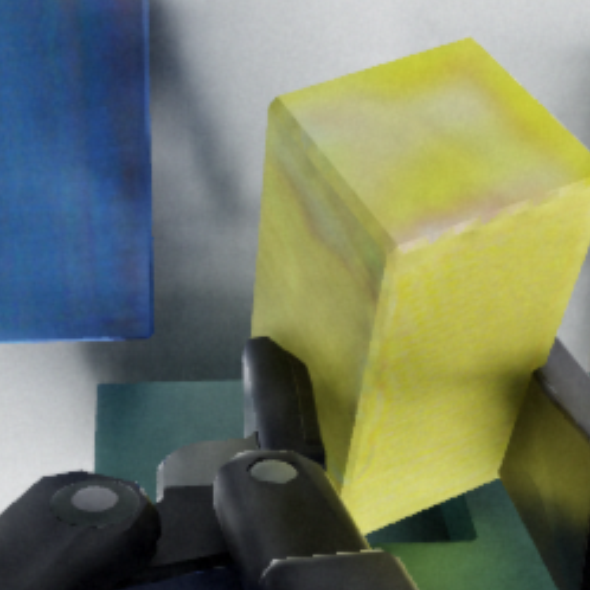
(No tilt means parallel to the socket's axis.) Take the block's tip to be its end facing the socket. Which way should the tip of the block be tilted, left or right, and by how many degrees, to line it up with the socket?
Right, 3 degrees
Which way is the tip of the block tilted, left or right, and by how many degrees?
Left, 3 degrees
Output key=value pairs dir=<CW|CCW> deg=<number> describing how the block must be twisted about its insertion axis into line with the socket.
dir=CW deg=23
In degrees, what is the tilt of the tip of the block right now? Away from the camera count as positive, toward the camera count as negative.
+15°
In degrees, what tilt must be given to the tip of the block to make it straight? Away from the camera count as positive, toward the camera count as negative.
-15°
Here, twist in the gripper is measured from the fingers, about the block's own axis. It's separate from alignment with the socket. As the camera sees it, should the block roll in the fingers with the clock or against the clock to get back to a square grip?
with the clock
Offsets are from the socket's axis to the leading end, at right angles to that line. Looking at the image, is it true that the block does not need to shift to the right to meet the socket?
Yes
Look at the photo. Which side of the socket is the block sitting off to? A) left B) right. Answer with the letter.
B
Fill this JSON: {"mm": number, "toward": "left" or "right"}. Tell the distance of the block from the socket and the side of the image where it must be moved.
{"mm": 2, "toward": "left"}
